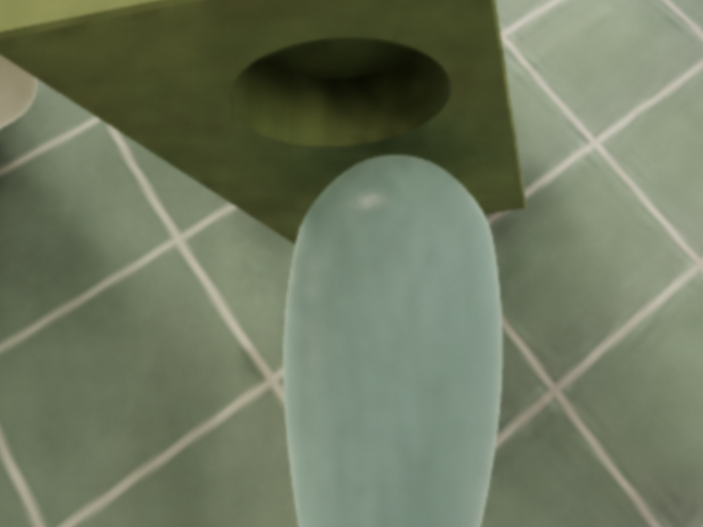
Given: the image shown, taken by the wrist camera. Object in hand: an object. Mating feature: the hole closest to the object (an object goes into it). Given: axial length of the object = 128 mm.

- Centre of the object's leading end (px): [397, 158]
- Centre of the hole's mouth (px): [340, 100]
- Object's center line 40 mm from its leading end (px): [389, 437]
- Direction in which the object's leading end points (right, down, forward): [0.00, -0.94, 0.34]
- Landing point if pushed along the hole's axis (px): [395, 140]
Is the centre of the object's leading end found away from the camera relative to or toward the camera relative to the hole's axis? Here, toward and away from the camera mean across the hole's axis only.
Away
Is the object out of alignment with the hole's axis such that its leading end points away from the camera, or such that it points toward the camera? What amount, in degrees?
Toward, 6°
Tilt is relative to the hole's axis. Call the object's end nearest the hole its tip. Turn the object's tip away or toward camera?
away
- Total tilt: 9°
